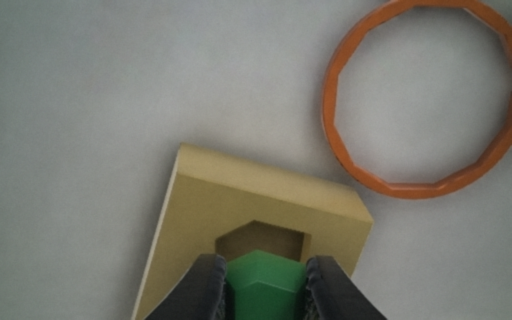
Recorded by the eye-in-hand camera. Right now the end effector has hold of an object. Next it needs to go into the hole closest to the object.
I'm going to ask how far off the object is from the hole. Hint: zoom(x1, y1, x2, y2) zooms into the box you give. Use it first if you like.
zoom(190, 160, 350, 320)
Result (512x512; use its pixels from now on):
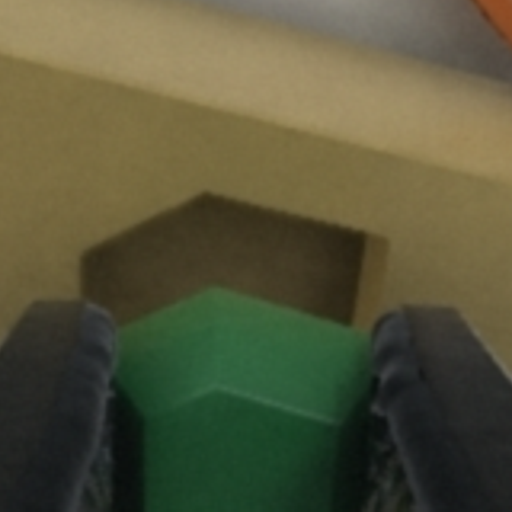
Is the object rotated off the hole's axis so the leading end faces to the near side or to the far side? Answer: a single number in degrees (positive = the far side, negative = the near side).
+10
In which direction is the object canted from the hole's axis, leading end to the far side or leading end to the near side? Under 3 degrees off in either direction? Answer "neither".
Far side
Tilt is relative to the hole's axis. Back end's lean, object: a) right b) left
b
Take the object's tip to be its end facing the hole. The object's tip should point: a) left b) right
a
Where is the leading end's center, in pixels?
(235, 387)
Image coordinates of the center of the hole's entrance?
(226, 325)
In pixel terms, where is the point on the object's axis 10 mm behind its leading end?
(235, 448)
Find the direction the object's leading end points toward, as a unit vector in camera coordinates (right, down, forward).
[0.01, -0.18, 0.98]
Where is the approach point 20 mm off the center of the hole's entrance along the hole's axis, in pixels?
(253, 485)
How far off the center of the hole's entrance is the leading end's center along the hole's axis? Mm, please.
8 mm
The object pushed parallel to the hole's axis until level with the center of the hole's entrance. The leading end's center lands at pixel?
(225, 329)
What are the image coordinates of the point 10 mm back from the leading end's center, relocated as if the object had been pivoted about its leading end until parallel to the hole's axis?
(249, 470)
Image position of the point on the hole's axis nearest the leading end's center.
(236, 383)
